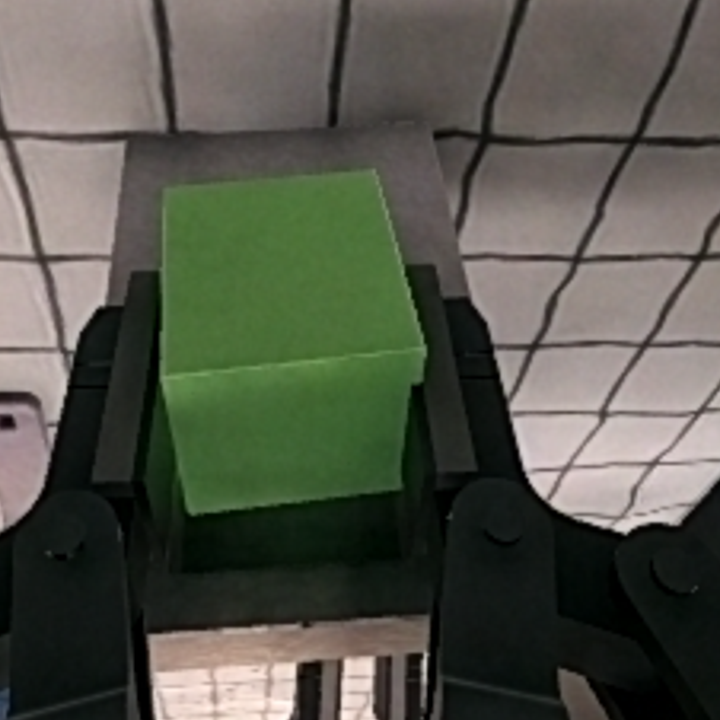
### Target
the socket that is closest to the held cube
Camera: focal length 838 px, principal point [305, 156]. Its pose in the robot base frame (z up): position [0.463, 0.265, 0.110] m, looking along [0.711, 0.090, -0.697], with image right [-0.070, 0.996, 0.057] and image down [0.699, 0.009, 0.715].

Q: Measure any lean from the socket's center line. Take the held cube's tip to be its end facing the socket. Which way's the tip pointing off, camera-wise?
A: Toward the camera.
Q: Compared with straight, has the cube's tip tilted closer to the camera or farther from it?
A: Closer to the camera.
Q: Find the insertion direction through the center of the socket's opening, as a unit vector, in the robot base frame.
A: [1.00, 0.08, 0.00]
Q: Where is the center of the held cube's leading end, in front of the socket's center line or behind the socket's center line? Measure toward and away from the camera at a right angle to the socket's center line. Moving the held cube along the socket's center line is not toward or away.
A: Behind
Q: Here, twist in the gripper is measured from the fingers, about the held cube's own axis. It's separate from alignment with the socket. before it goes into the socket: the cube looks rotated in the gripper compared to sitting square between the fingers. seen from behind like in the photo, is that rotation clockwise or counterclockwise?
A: counterclockwise
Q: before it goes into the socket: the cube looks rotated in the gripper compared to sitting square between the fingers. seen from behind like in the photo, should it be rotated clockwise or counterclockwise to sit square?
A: clockwise
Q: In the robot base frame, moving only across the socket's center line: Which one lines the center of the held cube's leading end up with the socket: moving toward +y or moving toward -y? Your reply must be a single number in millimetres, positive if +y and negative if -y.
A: -1
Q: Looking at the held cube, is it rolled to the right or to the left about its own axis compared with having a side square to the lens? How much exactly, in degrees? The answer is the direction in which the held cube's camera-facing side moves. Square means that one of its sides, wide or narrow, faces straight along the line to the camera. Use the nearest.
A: 4° right
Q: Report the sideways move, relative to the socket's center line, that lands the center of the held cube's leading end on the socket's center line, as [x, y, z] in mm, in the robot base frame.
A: [0.1, -0.7, 4.5]
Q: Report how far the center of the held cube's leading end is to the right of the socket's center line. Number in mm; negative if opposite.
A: +1
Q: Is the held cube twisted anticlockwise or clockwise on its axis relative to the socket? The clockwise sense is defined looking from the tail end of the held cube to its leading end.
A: Anticlockwise
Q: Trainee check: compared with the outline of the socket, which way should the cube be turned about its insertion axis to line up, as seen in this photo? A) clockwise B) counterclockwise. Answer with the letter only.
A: A
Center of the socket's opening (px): [285, 443]
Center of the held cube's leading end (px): [287, 401]
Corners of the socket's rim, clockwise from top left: [179, 348], [380, 336], [412, 558], [168, 575]
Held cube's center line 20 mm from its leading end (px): [284, 328]
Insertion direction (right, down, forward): [0.01, 0.70, 0.72]
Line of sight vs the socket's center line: 25°
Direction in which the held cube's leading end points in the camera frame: [0.01, 0.77, 0.64]
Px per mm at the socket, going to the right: 5.7
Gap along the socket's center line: 7 mm
